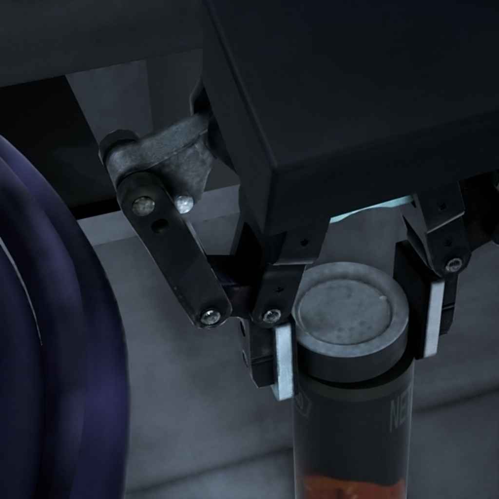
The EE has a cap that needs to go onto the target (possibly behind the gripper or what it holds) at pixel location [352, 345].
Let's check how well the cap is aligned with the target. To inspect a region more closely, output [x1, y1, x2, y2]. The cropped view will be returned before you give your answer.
[230, 220, 460, 450]
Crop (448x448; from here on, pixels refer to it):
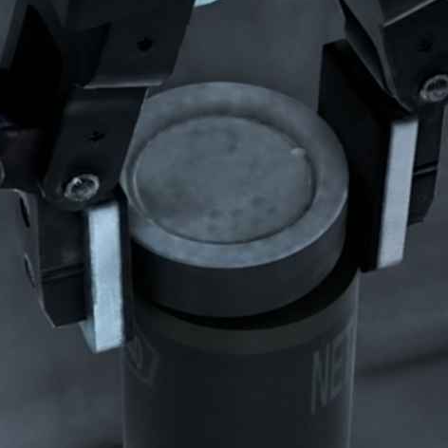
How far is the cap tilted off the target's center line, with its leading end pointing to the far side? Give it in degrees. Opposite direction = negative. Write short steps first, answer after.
If it were straight, the cap would be seen about 49° from end-on
It's seen about 42° from end-on
Its top leans 49 - 42 = 7° to the near side, so its leading end points to the far side
=> 7
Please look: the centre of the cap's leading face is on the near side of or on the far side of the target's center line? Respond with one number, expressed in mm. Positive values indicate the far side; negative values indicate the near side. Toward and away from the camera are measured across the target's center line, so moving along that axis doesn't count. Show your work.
Leading end at (221, 221), target at (238, 245)
Gap along the axis ≈ 5.8 mm
Pushed straight on, it lands at (221, 248)
Its miss has a component of 2.9 px to the near side
Scale that way ≈ 4.03 px/mm
Offset = 2.9 / 4.03 = 0.7 mm
=> -0.7
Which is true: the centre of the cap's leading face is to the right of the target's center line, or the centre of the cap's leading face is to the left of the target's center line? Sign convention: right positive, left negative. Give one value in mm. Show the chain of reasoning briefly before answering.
Leading end at (221, 221), target at (238, 245)
Gap along the axis ≈ 5.8 mm
Pushed straight on, it lands at (221, 248)
Its miss has a component of 16.9 px left
Scale that way ≈ 6.02 px/mm
Offset = 16.9 / 6.02 = 2.8 mm
=> -2.8
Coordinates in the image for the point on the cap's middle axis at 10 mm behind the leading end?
(222, 180)
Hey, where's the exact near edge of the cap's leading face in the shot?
(219, 317)
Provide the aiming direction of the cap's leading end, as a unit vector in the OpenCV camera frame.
[0.05, 0.72, 0.69]
